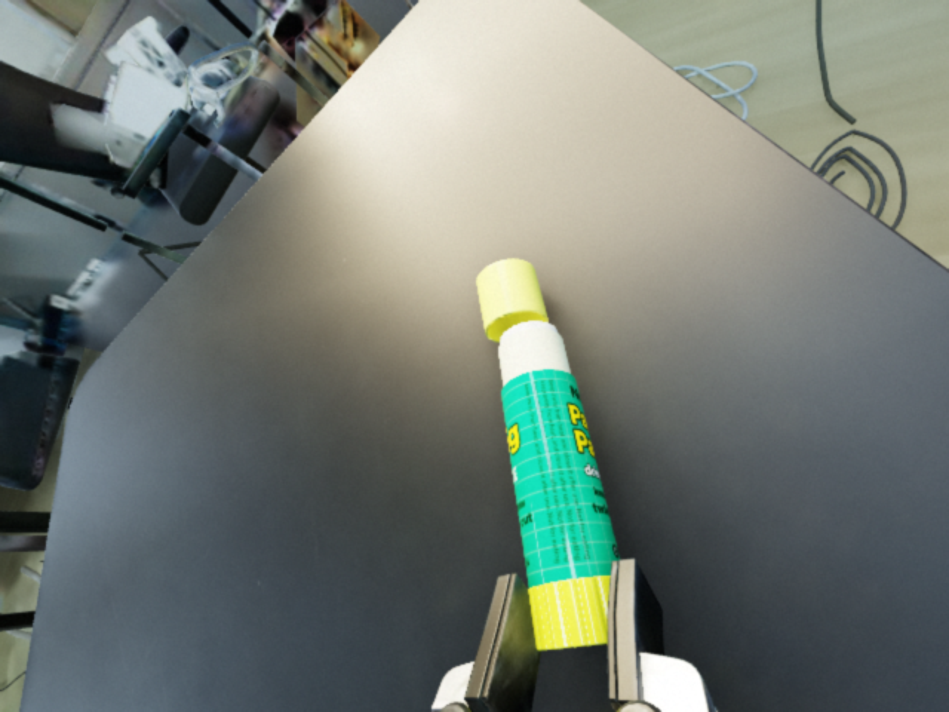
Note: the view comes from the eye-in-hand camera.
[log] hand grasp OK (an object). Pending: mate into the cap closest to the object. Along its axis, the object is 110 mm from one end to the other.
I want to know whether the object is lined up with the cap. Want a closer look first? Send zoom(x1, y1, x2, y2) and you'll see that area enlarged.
zoom(280, 270, 680, 670)
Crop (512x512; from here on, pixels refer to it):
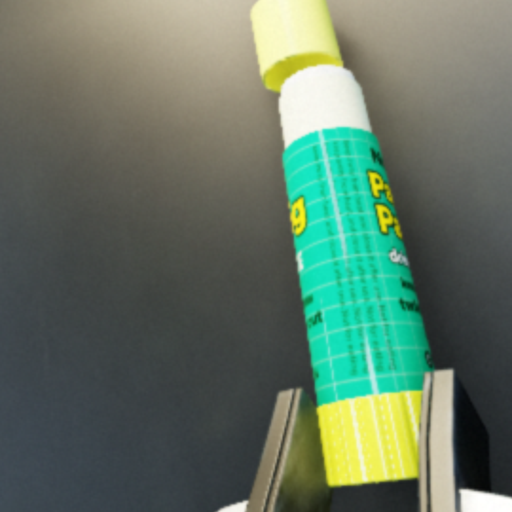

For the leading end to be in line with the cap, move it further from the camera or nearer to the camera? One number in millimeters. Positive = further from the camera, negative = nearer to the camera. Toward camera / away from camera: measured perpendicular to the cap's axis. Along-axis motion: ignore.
16.9

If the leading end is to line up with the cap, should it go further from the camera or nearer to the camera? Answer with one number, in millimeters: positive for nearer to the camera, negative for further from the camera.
-16.9

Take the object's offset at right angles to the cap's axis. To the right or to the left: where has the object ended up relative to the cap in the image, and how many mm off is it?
To the right, 4.2 mm

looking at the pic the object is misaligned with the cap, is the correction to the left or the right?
to the left

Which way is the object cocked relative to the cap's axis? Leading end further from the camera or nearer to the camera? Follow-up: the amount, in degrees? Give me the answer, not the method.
7 degrees further

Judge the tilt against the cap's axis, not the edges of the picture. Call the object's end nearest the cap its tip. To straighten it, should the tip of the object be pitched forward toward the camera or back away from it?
The tip should be pitched forward toward the camera.
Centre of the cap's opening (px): (302, 74)
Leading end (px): (317, 86)
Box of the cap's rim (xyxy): [265, 53, 339, 92]
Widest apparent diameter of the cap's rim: 75 px
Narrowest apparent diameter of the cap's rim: 36 px
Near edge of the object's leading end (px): (313, 65)
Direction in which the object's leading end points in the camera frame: [-0.09, -0.84, 0.54]
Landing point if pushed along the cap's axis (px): (308, 48)
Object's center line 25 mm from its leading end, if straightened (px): (333, 156)
